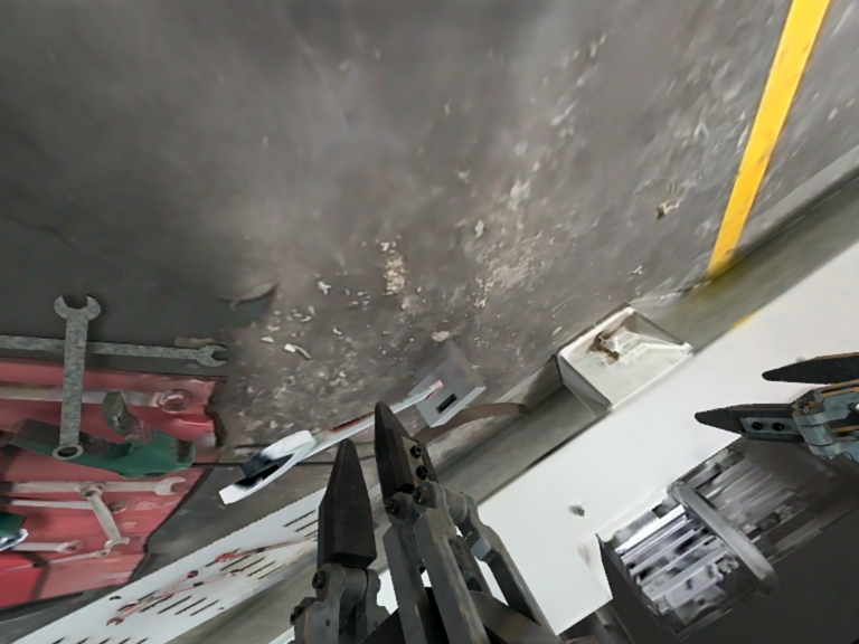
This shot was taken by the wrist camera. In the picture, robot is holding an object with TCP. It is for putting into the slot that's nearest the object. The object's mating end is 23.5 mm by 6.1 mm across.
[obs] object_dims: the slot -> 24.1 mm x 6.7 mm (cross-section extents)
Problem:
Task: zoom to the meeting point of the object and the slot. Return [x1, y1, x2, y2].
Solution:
[370, 350, 490, 470]
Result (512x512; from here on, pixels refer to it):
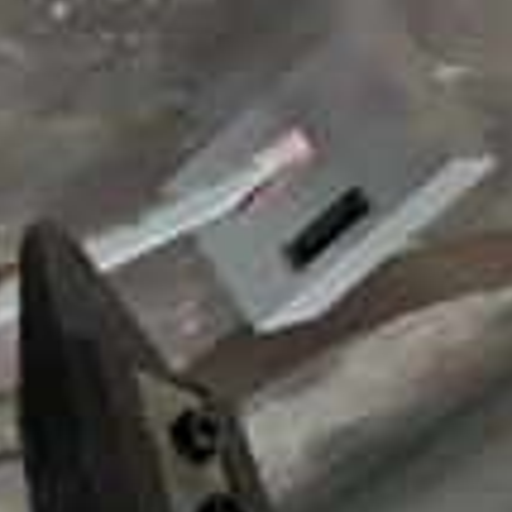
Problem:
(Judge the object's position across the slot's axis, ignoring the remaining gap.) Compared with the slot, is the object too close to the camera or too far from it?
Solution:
Too close
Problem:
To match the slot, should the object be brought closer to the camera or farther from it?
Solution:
Farther
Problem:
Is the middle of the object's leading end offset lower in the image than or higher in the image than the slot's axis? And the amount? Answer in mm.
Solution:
15 mm higher
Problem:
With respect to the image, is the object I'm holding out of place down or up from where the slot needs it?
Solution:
up
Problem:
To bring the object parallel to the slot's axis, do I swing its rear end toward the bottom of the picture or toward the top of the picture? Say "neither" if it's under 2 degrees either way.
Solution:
Up
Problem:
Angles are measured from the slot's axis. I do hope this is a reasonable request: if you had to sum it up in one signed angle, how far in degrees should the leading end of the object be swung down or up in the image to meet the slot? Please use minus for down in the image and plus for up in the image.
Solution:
-8°
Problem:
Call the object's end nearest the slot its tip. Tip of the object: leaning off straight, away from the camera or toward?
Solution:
Away
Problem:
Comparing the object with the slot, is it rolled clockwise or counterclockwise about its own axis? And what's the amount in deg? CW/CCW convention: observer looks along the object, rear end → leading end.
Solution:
0 degrees
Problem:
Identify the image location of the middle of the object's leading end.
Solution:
[279, 167]
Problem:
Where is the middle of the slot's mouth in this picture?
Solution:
[325, 229]
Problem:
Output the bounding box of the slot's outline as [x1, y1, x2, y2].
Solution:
[284, 189, 367, 270]
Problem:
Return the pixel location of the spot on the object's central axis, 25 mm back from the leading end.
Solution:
[246, 182]
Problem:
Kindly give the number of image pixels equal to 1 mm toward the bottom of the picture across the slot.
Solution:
4.1
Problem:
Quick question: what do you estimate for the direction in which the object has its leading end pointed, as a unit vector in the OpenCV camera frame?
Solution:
[0.30, 0.08, 0.95]
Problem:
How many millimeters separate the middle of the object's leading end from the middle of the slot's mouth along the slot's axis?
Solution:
Hard to tell from this far: probably 9 to 45 mm. A closer look would settle it.
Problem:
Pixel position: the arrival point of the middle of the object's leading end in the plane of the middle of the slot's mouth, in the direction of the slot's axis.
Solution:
[337, 166]
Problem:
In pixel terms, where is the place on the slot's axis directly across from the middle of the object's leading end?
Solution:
[266, 236]
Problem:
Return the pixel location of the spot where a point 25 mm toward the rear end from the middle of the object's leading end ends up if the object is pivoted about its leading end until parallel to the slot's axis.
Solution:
[231, 168]
